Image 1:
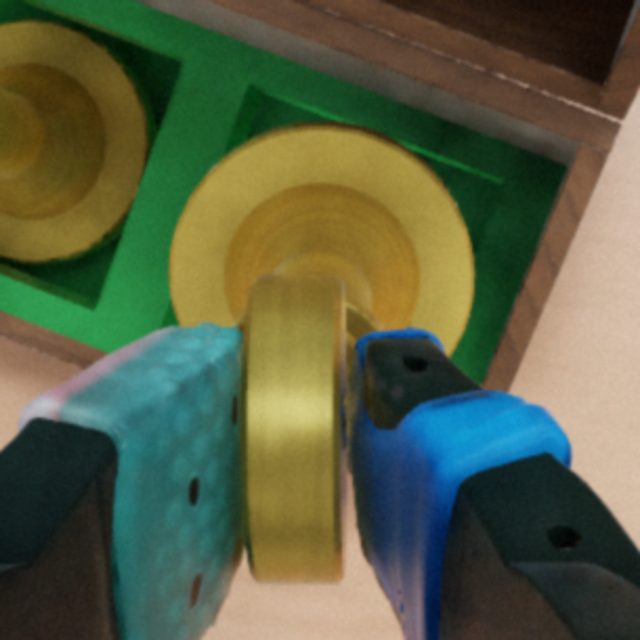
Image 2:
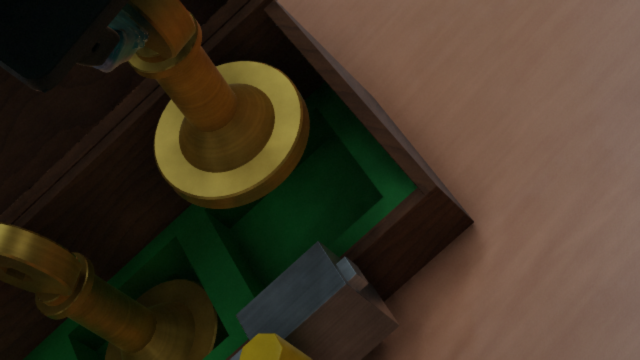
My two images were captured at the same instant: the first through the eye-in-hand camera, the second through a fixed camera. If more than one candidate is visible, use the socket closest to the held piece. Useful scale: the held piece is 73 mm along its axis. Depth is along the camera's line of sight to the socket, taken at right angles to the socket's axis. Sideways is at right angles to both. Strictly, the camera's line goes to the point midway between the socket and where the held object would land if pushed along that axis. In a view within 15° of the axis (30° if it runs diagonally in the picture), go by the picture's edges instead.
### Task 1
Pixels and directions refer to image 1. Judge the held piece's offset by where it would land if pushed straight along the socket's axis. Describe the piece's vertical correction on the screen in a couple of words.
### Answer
Move it up
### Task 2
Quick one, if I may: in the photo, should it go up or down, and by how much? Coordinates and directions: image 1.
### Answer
Up, 2 mm
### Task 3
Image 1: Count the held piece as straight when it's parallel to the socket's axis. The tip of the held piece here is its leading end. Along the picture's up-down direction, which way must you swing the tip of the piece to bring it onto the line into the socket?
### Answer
Downward
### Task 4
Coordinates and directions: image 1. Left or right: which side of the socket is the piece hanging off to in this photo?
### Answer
right
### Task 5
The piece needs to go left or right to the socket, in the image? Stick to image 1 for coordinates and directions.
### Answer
Left
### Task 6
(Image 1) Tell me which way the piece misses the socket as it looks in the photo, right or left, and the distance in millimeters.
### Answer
Right, 4 millimeters
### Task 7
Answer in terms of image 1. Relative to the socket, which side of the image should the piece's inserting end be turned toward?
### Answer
Right
